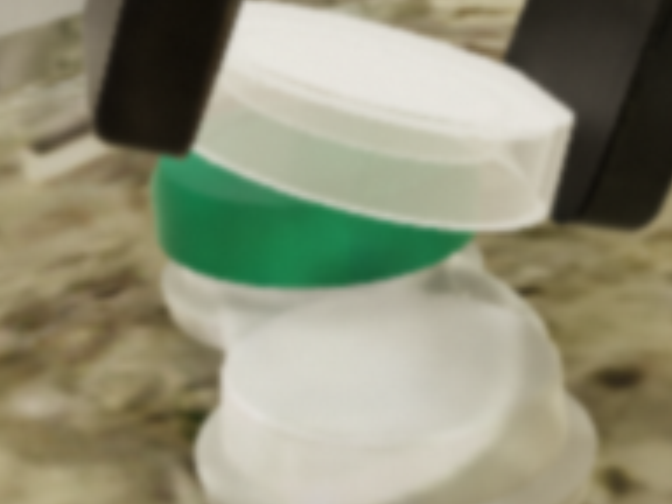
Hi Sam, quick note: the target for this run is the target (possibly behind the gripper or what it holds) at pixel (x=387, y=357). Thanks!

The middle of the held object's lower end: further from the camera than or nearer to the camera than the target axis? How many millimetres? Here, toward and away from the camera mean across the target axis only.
3 mm further
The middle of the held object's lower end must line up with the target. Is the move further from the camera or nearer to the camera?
nearer
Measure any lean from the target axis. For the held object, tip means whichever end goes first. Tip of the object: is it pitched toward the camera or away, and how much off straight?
Toward, 5.8°
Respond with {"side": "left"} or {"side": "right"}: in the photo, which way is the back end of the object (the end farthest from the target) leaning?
{"side": "right"}
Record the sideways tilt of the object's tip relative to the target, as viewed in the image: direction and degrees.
Left, 17.9°
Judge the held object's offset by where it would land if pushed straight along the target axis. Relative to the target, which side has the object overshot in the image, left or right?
Left
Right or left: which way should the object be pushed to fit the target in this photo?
It should be pushed to the right.
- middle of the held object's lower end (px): x=348, y=150
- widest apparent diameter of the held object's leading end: 416 px
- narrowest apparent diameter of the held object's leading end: 104 px
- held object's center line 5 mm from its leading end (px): x=365, y=89
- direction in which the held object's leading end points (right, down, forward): [-0.23, 0.91, 0.35]
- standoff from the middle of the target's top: 17 mm
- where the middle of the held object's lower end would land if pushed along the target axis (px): x=358, y=339
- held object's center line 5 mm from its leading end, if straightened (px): x=345, y=89
